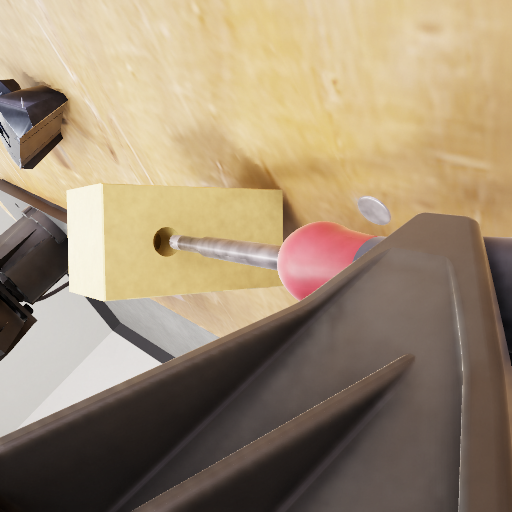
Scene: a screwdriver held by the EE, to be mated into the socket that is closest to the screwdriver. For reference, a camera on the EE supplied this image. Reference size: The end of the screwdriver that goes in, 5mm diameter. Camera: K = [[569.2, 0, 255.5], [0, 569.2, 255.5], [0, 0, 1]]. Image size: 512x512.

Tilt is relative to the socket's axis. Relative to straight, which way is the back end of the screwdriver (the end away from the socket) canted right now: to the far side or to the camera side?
Camera side
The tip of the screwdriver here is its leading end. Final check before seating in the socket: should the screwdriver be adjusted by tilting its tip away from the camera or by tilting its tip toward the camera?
It should be adjusted by tilting its tip 3° toward the camera.
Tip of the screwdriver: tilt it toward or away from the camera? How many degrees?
Toward, 3°
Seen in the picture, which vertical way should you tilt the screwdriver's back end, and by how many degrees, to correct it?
Up, 3°
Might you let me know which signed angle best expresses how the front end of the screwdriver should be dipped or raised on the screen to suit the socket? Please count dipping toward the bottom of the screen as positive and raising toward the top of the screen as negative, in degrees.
+3°
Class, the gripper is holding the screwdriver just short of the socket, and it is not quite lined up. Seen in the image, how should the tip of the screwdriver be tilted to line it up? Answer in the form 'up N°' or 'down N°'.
down 3°
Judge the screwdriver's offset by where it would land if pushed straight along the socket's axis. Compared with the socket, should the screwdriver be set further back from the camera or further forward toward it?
Further back
